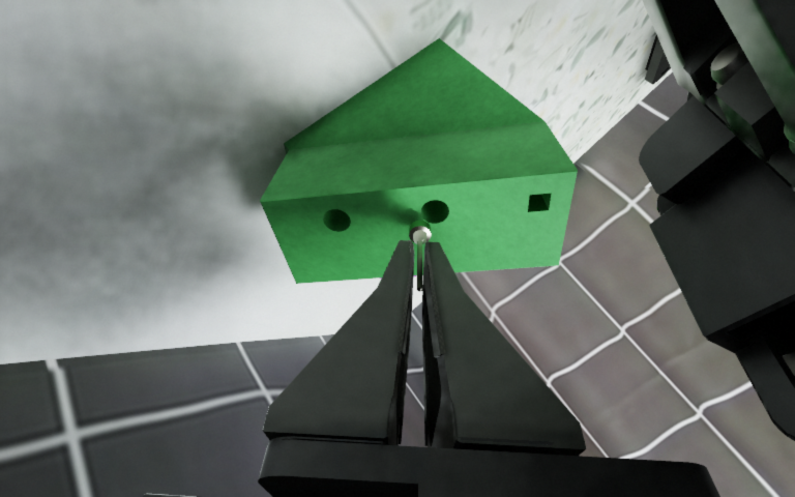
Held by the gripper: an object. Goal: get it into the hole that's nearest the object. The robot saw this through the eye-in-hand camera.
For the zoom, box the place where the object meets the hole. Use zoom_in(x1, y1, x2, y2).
zoom_in(350, 170, 480, 300)
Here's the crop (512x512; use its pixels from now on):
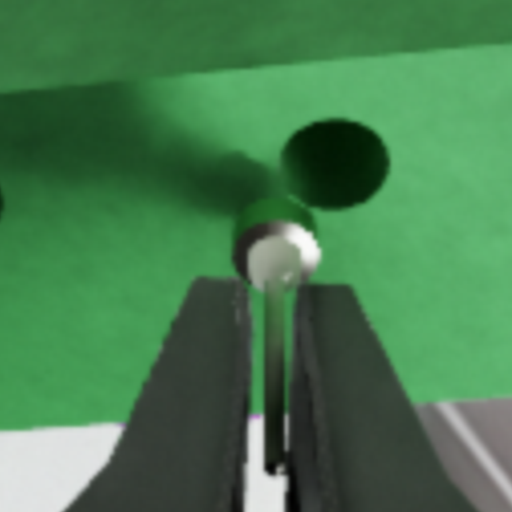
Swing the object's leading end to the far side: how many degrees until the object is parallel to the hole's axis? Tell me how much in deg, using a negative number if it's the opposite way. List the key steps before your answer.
If it were straight, the object would be seen about 38° from end-on
It's seen about 35° from end-on
Its tail end leans 38 - 35 = 3° to the near side, so its leading end points to the far side
So: -3
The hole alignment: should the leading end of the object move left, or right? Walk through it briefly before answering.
Leading end at (275, 233), hole at (333, 165)
Gap along the axis ≈ 5.4 mm
Pushed straight in, it lands at (275, 200)
Its miss has a component of 60.0 px left
Scale that way ≈ 9.96 px/mm
Offset = 60.0 / 9.96 = 6.0 mm
So: right
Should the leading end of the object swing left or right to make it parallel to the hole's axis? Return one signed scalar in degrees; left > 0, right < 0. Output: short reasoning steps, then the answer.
Leading end at (275, 233)
30 mm back along its center line: (275, 439)
If it were straight, that would be at (278, 452)
The difference has a component of 2.3 px left
At about 12.05 px/mm, that's 2.3 / 12.05 = 0.2 mm
Its tail end leans asin(0.2 / 30) = 0° that way
So: 0
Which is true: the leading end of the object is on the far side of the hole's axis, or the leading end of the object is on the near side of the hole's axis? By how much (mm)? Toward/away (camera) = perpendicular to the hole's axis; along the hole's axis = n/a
4.0 mm to the far side
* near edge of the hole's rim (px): (332, 118)
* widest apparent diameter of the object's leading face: 85 px
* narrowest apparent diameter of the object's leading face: 69 px
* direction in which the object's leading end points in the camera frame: [0.05, -0.61, 0.79]
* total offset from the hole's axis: 7.2 mm
